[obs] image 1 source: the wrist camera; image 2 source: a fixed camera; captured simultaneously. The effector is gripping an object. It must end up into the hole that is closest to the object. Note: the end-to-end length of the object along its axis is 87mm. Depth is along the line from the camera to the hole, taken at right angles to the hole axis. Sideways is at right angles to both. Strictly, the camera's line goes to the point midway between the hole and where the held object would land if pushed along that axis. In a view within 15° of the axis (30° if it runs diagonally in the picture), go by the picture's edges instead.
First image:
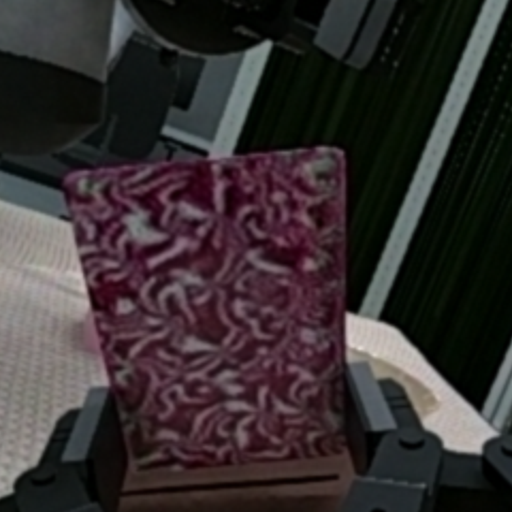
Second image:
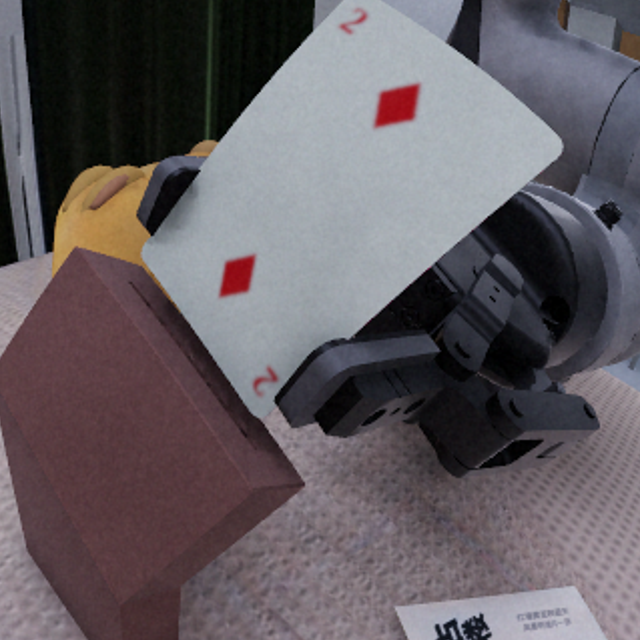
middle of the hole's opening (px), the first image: [230, 485]
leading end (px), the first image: [239, 464]
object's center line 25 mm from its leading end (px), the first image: [230, 392]
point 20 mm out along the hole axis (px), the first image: [226, 438]
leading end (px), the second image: [194, 329]
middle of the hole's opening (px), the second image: [188, 356]
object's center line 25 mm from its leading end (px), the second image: [259, 254]
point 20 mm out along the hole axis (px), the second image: [242, 298]
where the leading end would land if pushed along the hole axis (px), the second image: [177, 347]
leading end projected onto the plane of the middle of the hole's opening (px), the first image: [240, 478]
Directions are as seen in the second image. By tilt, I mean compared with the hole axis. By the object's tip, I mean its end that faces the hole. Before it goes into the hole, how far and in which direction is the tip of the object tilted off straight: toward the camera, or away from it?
8° away from the camera
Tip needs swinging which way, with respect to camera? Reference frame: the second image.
Toward the camera.
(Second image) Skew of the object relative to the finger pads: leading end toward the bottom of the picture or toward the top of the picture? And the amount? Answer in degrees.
0°
